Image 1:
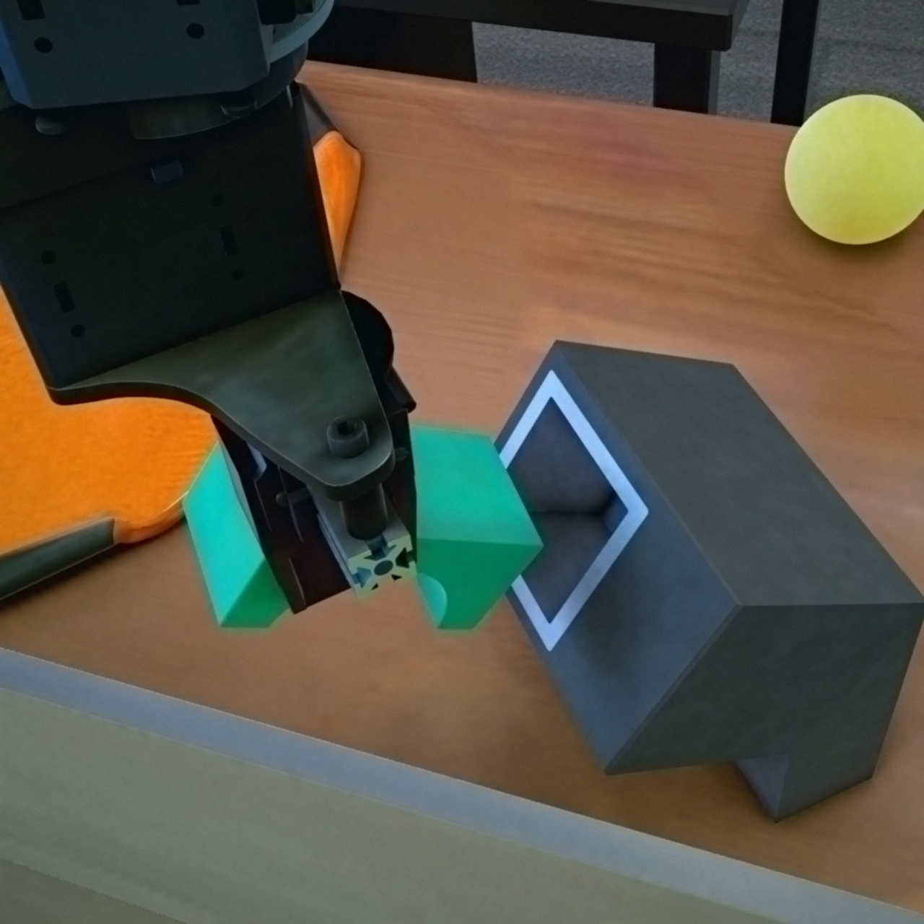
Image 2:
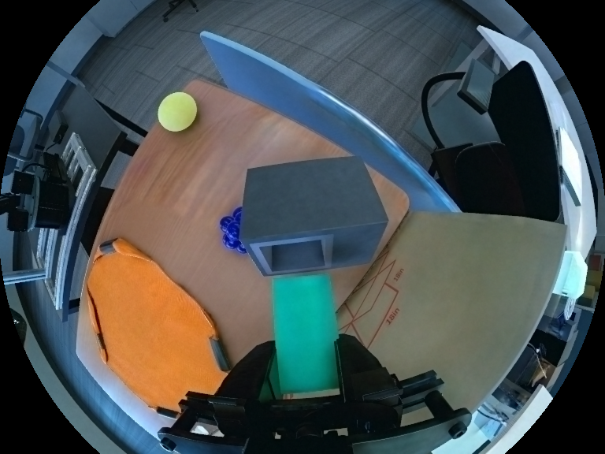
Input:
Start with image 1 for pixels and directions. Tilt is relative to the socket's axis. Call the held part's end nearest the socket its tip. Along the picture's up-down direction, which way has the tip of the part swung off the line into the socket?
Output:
Downward
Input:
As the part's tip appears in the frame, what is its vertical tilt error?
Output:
Tip tilted down
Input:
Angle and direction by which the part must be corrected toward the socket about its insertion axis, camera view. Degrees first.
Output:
5° counterclockwise
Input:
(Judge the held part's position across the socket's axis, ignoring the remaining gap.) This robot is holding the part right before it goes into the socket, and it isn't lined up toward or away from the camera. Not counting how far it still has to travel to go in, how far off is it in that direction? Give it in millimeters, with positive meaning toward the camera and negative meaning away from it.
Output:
-3 mm
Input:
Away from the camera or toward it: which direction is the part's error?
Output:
Away from the camera.
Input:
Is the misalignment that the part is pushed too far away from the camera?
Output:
Yes
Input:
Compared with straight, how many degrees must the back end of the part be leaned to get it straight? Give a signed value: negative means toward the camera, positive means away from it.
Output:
+2°
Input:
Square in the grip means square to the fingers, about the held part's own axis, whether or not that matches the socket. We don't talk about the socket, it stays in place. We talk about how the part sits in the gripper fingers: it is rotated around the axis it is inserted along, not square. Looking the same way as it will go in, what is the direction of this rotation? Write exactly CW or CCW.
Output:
CW
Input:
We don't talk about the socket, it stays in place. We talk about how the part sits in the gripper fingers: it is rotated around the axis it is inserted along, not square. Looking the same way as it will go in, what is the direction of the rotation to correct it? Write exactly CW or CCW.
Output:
CCW
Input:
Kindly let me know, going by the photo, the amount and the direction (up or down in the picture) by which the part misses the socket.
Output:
Down, 5 mm
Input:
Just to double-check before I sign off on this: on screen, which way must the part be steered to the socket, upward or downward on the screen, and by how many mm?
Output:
Upward, 5 mm
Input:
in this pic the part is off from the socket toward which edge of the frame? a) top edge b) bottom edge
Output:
b
